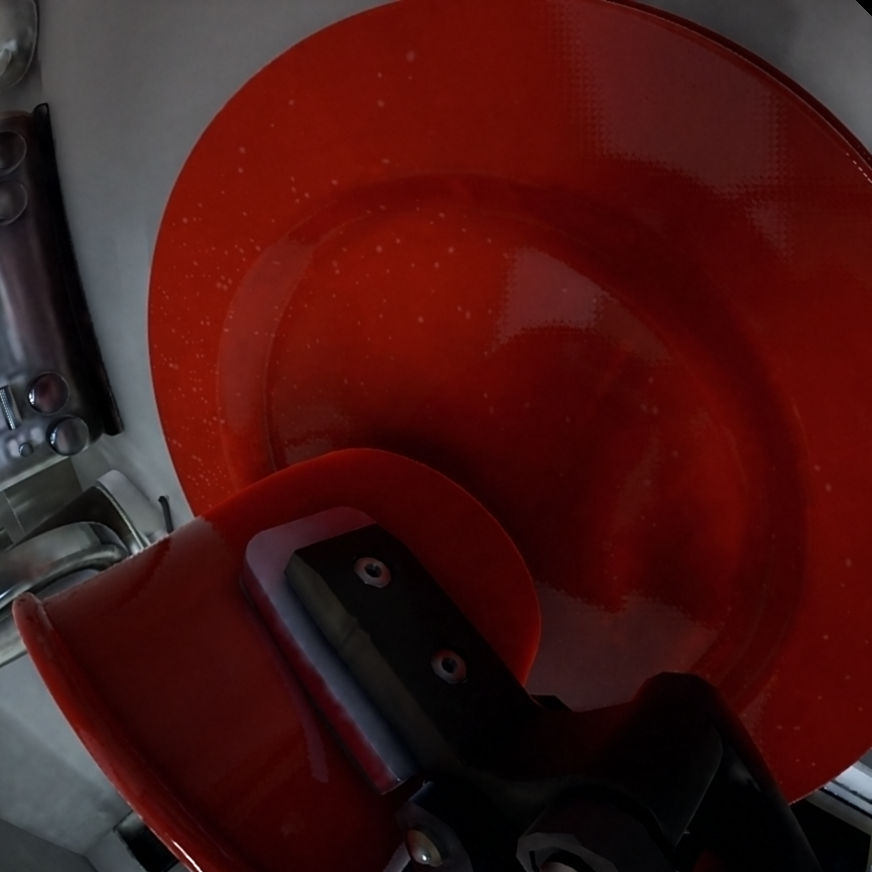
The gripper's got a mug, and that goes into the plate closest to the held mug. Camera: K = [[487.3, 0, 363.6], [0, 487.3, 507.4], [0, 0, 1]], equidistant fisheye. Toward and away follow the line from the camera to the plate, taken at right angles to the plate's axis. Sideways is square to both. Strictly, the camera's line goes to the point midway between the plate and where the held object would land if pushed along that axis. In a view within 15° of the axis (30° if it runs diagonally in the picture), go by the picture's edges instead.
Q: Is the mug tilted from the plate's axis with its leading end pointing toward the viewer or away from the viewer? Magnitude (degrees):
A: 5° away
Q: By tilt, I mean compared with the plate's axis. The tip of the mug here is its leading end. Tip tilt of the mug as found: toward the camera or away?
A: As found, the tip is tilted 5° away from the camera.
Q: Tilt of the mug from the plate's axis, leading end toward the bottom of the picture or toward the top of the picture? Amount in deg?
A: 1° down
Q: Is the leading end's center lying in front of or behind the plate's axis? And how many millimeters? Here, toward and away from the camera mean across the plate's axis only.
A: 1 mm behind
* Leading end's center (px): [402, 582]
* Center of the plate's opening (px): [416, 568]
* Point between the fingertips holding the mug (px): [238, 613]
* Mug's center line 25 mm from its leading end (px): [341, 639]
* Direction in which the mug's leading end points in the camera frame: [0.61, -0.44, 0.66]
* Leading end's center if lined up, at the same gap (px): [403, 581]
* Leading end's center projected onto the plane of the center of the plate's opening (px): [415, 569]
